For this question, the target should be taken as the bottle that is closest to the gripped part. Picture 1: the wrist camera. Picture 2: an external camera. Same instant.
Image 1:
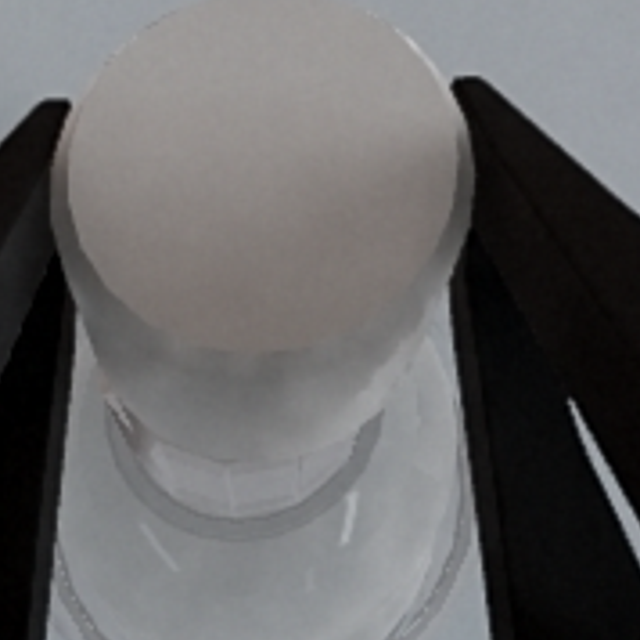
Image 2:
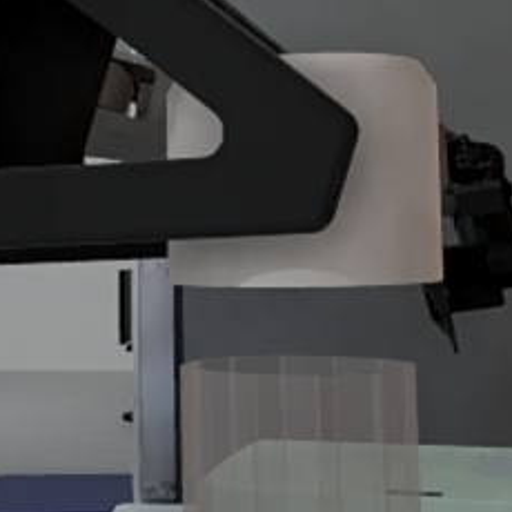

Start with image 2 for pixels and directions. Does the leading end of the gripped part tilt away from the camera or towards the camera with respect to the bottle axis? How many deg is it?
away, 1 deg
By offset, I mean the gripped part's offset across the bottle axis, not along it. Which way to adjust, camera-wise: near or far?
Far.
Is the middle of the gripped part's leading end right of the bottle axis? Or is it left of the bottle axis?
right
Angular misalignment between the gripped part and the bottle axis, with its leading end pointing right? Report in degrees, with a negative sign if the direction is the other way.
0
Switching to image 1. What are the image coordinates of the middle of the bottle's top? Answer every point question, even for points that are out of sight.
(236,336)
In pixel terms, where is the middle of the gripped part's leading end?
(260,285)
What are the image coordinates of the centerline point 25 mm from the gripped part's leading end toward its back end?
(262,182)
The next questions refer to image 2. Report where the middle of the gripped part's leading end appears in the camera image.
(302,280)
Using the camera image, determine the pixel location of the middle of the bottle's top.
(297,364)
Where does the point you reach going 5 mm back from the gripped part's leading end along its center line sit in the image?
(301,243)
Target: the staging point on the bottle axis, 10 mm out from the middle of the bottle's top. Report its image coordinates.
(295,291)
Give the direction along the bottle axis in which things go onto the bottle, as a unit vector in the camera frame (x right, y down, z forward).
[0.01, 0.99, -0.14]
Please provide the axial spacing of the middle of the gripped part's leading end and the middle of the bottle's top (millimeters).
11.5 mm
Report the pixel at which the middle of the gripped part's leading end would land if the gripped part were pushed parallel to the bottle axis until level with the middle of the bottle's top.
(304,366)
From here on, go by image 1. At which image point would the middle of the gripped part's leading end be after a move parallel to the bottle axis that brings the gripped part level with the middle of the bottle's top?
(262,320)
